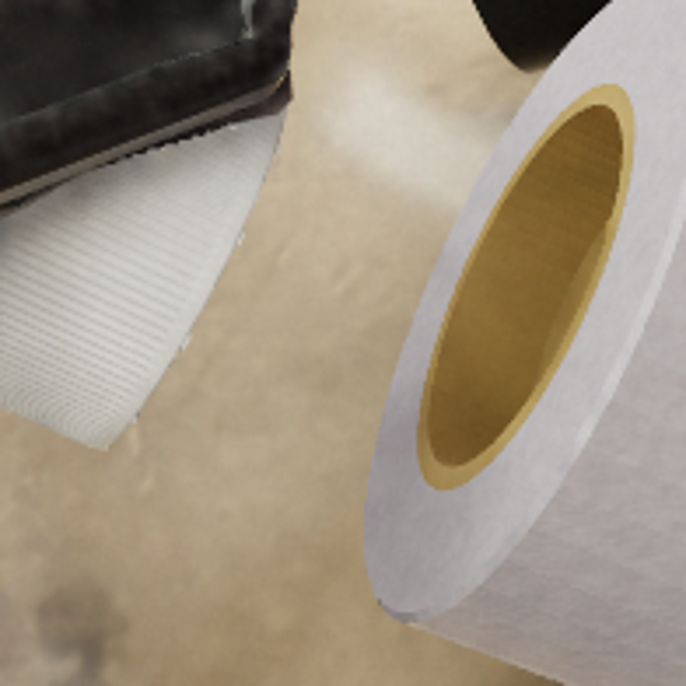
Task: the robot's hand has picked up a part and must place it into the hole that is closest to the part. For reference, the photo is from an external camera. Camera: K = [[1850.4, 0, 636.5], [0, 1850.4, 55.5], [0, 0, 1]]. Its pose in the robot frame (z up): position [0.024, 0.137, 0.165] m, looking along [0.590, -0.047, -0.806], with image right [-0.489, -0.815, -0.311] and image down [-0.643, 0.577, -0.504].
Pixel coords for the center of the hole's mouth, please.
(521, 281)

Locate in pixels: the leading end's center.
(195, 260)

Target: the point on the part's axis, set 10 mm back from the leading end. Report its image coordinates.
(70, 201)

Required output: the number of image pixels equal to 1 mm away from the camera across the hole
3.7

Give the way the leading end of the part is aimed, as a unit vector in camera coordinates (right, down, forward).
[0.84, 0.46, 0.30]

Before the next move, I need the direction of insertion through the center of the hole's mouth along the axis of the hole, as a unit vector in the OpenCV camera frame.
[0.85, 0.43, 0.30]

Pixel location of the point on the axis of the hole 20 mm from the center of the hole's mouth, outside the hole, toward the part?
(295, 178)

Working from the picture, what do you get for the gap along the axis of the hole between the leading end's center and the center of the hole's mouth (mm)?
25 mm

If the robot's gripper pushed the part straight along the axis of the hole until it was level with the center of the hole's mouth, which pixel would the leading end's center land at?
(486, 385)

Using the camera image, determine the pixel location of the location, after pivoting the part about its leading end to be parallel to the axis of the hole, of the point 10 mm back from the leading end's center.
(68, 205)

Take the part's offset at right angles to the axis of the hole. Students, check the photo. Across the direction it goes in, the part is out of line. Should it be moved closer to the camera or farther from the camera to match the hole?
Farther

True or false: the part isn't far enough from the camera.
True

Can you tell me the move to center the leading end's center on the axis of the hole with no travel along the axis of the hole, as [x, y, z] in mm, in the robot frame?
[6.1, -6.7, -0.1]

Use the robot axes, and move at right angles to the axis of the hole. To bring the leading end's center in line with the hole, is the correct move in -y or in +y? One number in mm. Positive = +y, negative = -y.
-7

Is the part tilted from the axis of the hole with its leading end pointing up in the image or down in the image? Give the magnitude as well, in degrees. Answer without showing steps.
down, 2°

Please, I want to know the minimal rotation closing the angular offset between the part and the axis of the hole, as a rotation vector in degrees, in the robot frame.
[-2, 0, 1]
